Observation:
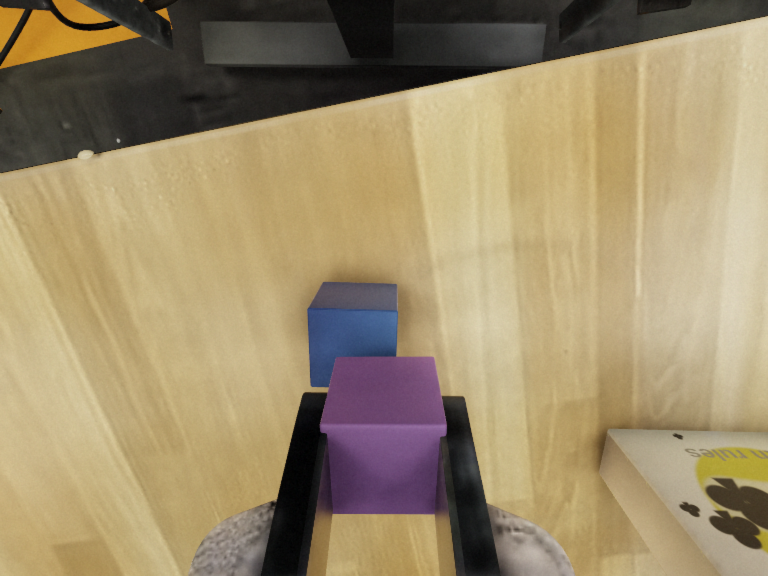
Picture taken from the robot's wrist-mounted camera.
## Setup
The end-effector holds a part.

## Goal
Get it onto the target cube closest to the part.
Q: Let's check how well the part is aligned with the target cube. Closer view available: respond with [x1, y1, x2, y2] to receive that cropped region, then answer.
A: [260, 240, 520, 500]
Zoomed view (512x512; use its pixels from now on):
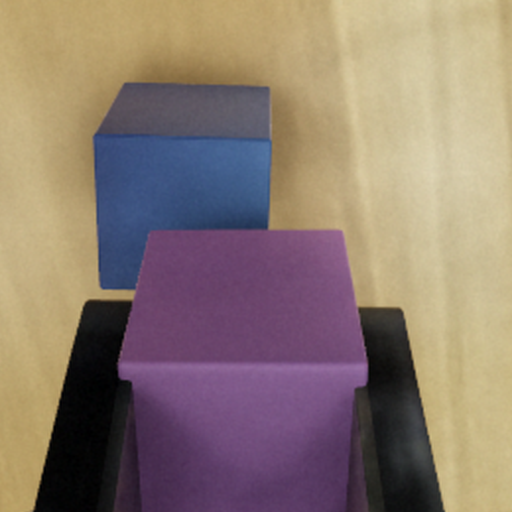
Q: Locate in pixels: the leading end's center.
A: (247, 306)
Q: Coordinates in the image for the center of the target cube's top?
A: (182, 218)
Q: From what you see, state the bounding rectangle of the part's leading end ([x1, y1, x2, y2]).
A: [149, 227, 343, 379]
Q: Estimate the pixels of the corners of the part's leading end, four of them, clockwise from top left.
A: (149, 227), (343, 227), (337, 379), (160, 379)
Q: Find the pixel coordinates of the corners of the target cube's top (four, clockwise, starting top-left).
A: (91, 133), (273, 139), (267, 297), (97, 291)
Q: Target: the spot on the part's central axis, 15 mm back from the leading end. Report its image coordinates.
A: (245, 387)
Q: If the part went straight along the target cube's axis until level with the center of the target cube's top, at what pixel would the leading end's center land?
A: (248, 269)
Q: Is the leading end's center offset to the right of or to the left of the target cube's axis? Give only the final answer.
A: Right
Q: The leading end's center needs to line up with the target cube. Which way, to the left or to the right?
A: Left
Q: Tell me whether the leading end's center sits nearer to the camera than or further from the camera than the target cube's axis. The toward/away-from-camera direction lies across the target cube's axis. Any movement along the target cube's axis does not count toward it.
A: Further
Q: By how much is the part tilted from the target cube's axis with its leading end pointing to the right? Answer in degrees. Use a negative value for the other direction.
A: -1
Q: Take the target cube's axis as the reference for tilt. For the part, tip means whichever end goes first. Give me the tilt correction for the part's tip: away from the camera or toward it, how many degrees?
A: Away from the camera, 4°
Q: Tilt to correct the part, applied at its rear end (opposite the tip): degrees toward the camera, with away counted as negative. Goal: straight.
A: 4°
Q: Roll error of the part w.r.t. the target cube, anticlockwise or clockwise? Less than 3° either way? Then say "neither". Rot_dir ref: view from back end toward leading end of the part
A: neither
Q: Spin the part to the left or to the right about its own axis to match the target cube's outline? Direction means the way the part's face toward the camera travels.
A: Right
